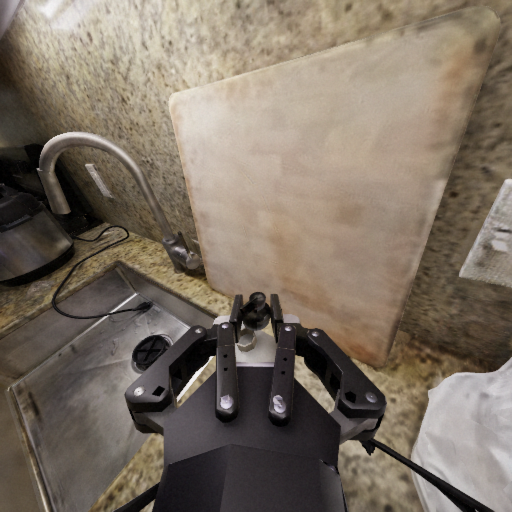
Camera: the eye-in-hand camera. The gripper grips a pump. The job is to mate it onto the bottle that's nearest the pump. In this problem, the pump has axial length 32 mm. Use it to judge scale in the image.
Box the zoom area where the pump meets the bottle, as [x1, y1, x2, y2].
[200, 270, 300, 370]
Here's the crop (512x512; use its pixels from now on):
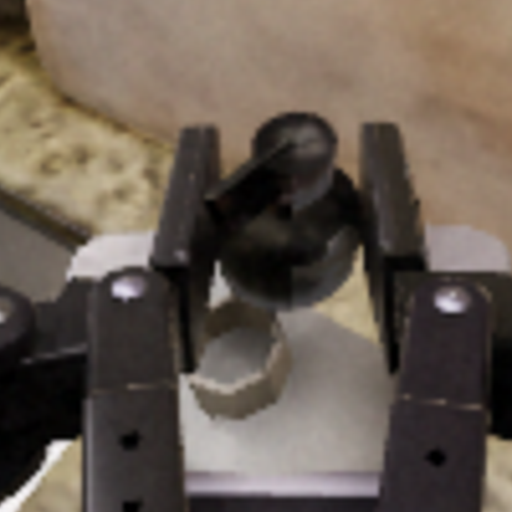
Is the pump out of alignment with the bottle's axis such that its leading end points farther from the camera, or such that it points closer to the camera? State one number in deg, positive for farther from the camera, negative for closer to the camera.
4
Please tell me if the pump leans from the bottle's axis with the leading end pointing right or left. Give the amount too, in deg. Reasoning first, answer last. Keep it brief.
Leading end at (288, 254)
30 mm back along its center line: (294, 142)
If it were straight, that would be at (258, 143)
The difference has a component of 34.6 px right
At about 6.08 px/mm, that's 34.6 / 6.08 = 5.7 mm
Its back end leans asin(5.7 / 30) = 11° that way, so its leading end points left
Answer: 11° left
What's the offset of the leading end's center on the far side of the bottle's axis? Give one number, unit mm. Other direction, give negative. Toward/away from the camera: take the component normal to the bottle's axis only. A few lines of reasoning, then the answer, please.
Leading end at (288, 254), bottle at (230, 340)
Gap along the axis ≈ 6.0 mm
Pushed straight on, it lands at (293, 273)
Its miss has a component of 42.6 px farther from the camera
Scale that way ≈ 4.74 px/mm
Offset = 42.6 / 4.74 = 9.0 mm
Answer: 9.0
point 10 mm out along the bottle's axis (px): (219, 307)
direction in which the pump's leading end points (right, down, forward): [-0.03, 0.79, 0.61]
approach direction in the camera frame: [0.17, 0.79, 0.60]
